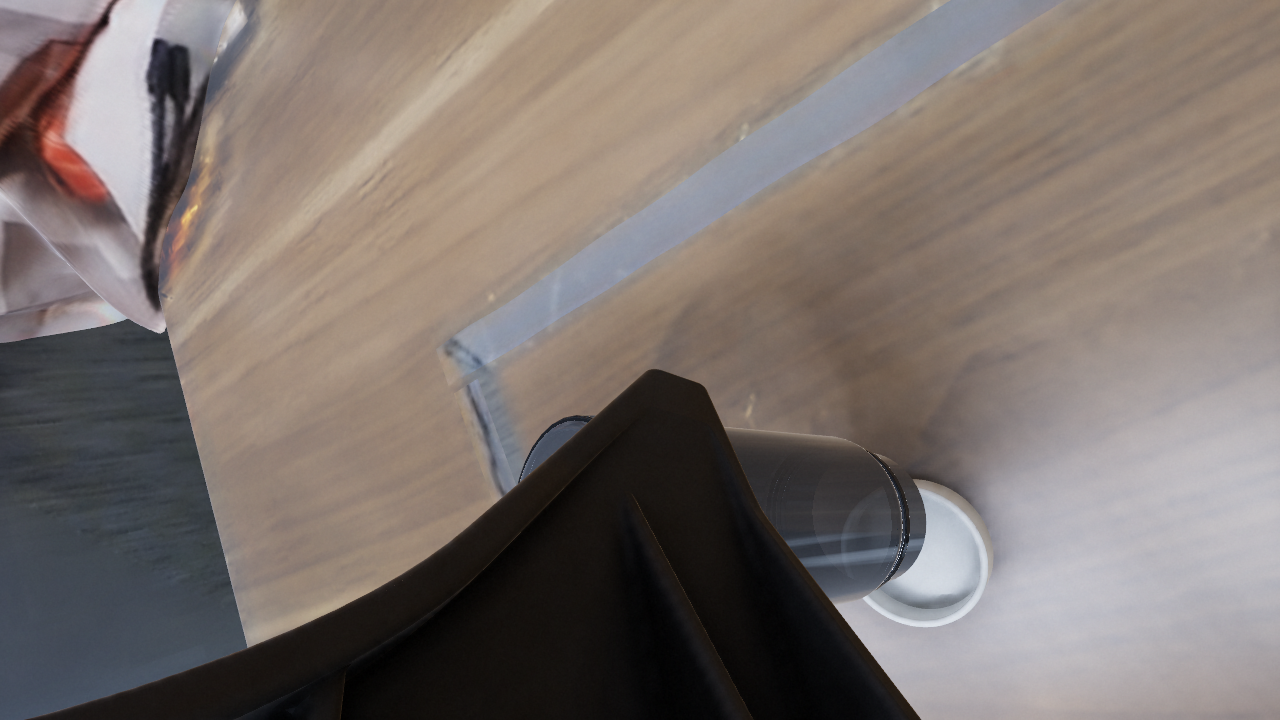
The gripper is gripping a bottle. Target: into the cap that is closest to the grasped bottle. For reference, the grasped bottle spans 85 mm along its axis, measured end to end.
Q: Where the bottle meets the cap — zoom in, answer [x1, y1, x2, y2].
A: [660, 260, 1110, 710]
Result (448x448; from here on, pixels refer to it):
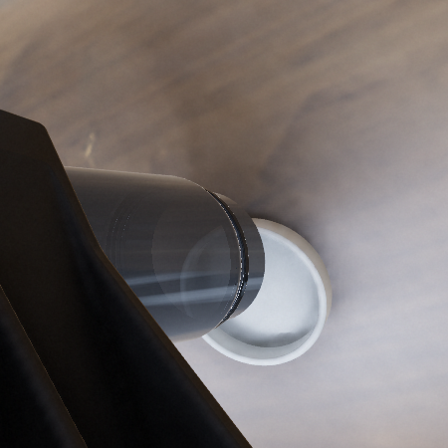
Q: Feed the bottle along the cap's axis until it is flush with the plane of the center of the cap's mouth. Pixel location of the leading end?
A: x=223, y=240
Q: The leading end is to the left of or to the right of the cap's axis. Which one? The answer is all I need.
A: Left
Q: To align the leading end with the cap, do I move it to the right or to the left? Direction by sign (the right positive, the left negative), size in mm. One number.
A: 7
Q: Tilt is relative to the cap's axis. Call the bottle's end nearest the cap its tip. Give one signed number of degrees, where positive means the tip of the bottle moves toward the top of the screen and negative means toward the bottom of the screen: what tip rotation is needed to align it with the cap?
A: 8.6
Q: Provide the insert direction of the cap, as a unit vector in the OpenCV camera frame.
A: [0.54, -0.04, 0.84]
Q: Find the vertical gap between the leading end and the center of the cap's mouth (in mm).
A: 17 mm
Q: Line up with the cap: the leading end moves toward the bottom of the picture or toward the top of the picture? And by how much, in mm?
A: Down, 13 mm
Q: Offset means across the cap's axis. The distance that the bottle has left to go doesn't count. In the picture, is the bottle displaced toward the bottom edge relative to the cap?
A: No
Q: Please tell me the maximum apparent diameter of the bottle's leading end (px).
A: 132 px
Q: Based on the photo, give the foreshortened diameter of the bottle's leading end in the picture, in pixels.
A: 112 px
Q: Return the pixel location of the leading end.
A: x=204, y=255
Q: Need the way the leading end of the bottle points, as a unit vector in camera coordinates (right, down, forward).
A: [0.76, 0.12, 0.64]
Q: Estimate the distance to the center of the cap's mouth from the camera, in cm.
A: 20.0 cm
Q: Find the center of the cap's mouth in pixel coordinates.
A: x=248, y=295
